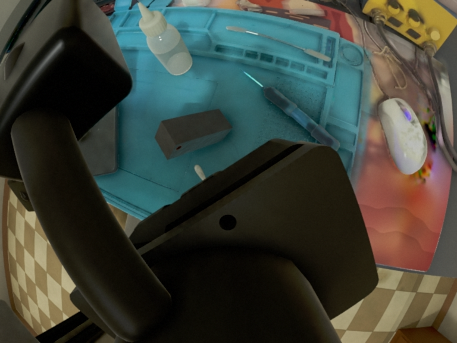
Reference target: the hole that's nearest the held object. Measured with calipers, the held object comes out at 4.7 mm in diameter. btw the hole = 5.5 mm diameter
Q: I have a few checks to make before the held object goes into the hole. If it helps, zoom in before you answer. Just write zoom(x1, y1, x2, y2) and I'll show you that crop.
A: zoom(140, 90, 240, 190)
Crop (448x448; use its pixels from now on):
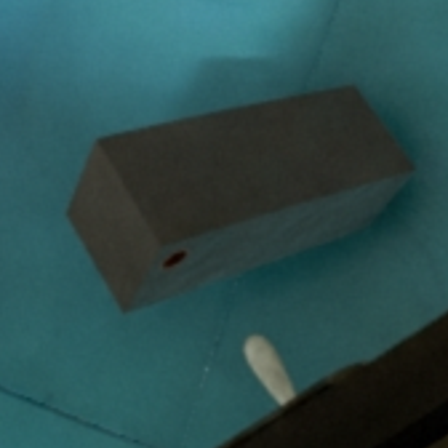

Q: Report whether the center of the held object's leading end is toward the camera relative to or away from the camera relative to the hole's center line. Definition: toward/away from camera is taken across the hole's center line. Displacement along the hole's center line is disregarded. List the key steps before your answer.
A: Leading end at [250, 337], hole at [174, 259]
Gap along the axis ≈ 24.0 mm
Pushed straight in, it lands at [180, 225]
Its miss has a component of 25.5 px toward the camera
Scale that way ≈ 2.02 px/mm
Offset = 25.5 / 2.02 = 12.6 mm
Final answer: Toward

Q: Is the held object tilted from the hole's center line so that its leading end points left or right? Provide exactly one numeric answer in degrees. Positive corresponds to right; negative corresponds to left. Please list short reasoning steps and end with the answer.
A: Leading end at [250, 337]
10 mm back along its center line: [280, 386]
If it were straight, that would be at [281, 385]
The difference has a component of 1.8 px left
At about 5.97 px/mm, that's 1.8 / 5.97 = 0.3 mm
Its tail end leans asin(0.3 / 10) = 2° that way, so its leading end points right
Final answer: 2

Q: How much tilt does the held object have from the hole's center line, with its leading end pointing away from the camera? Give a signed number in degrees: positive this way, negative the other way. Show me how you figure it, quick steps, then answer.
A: If it were straight, the held object would be seen about 75° from end-on
It's seen about 75° from end-on
Its tail end leans 75 - 75 = 0°
Final answer: 0
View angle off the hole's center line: 69°
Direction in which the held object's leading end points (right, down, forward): [-0.53, -0.84, 0.15]
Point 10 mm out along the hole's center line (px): [201, 302]
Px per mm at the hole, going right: 5.3
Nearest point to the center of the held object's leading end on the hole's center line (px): [240, 364]
